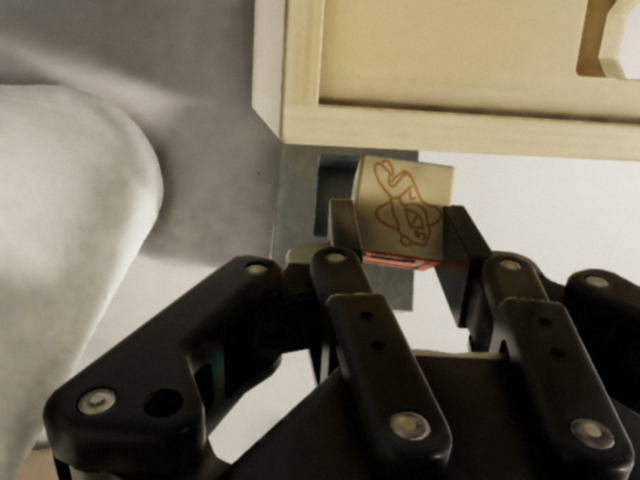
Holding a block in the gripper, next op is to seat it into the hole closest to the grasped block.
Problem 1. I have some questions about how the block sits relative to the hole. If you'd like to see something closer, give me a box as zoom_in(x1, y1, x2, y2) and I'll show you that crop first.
zoom_in(230, 50, 510, 330)
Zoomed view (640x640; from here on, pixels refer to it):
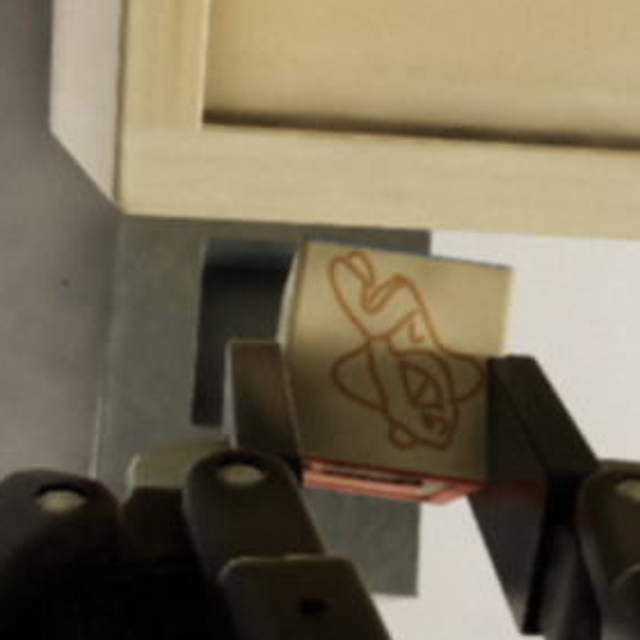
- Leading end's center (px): (364, 397)
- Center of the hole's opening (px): (291, 335)
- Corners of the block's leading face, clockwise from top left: (283, 290), (470, 317), (447, 507), (256, 478)
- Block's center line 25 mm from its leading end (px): (388, 367)
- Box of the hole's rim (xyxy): [189, 236, 390, 438]
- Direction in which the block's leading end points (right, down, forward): [-0.01, 0.13, 0.99]
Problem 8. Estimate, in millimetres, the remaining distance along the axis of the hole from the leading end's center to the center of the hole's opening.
Unclear from nearly end-on: about 30 to 54 mm. A look from the side would help.
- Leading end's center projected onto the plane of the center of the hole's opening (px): (339, 432)
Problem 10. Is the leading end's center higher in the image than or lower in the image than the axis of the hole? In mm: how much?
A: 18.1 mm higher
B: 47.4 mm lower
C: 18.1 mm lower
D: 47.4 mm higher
C
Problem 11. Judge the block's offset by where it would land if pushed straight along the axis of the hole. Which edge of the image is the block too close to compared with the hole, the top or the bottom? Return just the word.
bottom
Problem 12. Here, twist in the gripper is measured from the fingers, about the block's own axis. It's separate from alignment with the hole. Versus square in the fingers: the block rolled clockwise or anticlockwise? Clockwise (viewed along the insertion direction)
Clockwise
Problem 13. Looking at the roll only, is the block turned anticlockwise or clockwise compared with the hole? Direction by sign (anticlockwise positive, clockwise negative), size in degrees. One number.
-5
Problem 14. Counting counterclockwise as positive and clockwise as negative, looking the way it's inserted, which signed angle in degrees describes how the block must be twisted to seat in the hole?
5°
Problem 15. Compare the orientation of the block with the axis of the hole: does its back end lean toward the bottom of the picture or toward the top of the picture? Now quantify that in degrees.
Down, 1°
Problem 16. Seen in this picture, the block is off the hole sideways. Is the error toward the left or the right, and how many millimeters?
Toward the right, 8.6 mm
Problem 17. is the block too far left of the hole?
no
